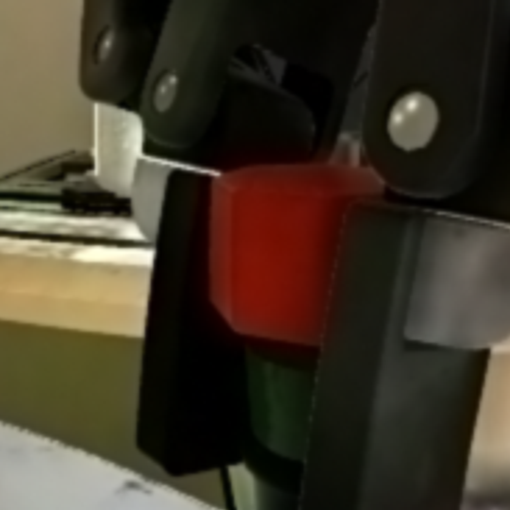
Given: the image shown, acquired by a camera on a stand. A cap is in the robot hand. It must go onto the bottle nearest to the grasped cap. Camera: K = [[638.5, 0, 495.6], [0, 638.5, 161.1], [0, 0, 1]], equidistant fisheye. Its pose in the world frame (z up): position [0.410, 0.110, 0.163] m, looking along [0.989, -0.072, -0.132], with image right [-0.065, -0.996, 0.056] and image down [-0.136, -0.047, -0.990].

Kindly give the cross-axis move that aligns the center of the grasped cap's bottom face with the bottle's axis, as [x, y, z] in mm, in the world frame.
[2.1, -0.6, 0.0]
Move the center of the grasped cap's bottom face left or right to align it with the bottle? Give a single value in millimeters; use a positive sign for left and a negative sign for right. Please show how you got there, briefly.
Bottom at [318, 303], bottle at [328, 334]
Gap along the axis ≈ 4.8 mm
Pushed straight on, it lands at [320, 341]
Its miss has a component of 8.9 px left
Scale that way ≈ 8.48 px/mm
Offset = 8.9 / 8.48 = 1.0 mm
=> -1.0
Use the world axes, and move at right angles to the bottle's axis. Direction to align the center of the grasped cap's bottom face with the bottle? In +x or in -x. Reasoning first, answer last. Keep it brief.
Move right ≈ 1.1 mm, along [0.20, -0.98, 0.00]
Move away from the camera ≈ 1.9 mm, along [0.98, 0.20, 0.00]
x: 1.1 × 0.2 + 1.9 × 0.98 = 2.1 mm
=> +x
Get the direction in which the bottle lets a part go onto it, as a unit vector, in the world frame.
[0.00, 0.00, -1.00]
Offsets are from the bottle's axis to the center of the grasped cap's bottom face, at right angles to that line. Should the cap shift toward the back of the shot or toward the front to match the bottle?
Toward the back
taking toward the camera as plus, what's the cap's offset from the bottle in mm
+1.9 mm
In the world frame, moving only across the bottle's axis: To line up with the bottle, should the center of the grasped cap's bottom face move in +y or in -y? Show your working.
Move right ≈ 1.1 mm, along [0.20, -0.98, 0.00]
Move away from the camera ≈ 1.9 mm, along [0.98, 0.20, 0.00]
y: 1.1 × -0.98 + 1.9 × 0.2 = -0.7 mm
=> -y
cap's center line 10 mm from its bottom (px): [318, 217]
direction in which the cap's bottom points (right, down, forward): [-0.06, 0.99, 0.12]
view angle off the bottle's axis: 66 degrees
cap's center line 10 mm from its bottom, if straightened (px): [318, 217]
